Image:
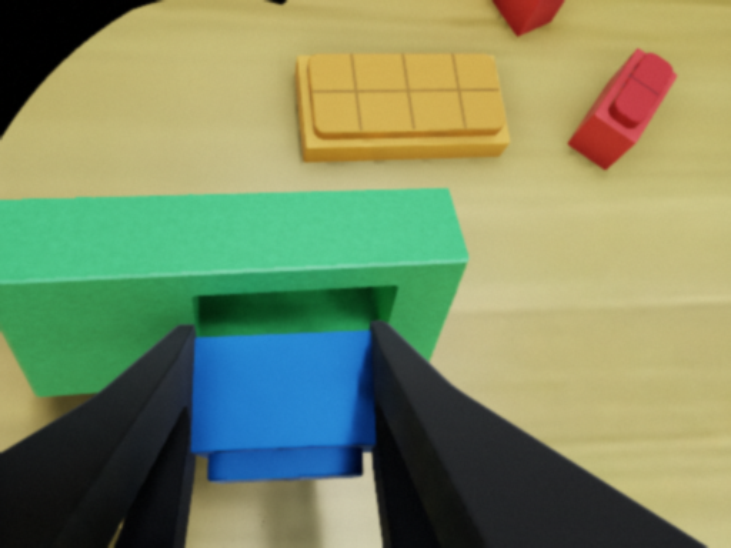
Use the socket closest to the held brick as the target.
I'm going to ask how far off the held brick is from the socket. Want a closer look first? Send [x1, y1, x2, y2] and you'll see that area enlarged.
[90, 90, 500, 500]
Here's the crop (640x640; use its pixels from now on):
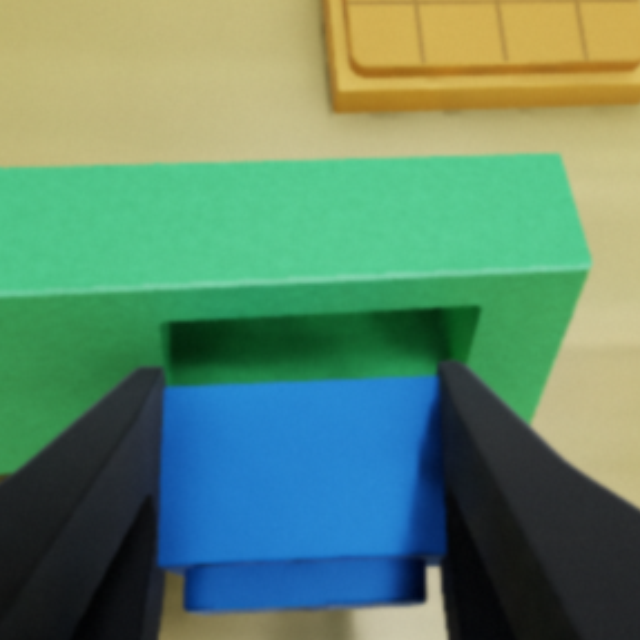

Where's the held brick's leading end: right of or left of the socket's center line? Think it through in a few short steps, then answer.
Leading end at [306, 397], socket at [321, 362]
Gap along the axis ≈ 4.5 mm
Pushed straight in, it lands at [303, 364]
Its miss has a component of 17.8 px left
Scale that way ≈ 8.42 px/mm
Offset = 17.8 / 8.42 = 2.1 mm
Answer: Left

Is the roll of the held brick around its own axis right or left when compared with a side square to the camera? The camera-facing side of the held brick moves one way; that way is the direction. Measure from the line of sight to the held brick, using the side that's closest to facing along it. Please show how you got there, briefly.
Across its leading end, its midline runs from [171, 402] to [441, 391]
Square to the camera, that would run from [169, 399] to [440, 395]
So it's rolled about 6° left
Answer: Left

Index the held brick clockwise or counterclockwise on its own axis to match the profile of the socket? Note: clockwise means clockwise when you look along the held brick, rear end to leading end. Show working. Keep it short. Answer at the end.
Across its leading end, its midline runs from [171, 402] to [441, 391]
Matched to the socket, that would run from [168, 397] to [439, 396]
So it's rolled about 9° counterclockwise
Answer: Clockwise

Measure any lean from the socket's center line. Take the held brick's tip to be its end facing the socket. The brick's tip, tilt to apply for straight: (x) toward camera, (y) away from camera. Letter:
y

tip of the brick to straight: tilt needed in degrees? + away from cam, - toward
+17°

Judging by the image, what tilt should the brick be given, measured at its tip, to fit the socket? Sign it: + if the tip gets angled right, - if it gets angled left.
-5°

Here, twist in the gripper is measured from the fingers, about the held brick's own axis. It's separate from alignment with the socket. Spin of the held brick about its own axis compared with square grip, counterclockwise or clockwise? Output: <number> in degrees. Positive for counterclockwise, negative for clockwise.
+5

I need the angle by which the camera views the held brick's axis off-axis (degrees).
77

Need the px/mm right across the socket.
8.4

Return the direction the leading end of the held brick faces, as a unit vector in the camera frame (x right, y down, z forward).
[-0.04, -0.95, 0.32]

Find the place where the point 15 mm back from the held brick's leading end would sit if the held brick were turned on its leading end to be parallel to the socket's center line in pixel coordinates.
[318, 514]

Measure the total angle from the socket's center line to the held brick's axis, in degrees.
18
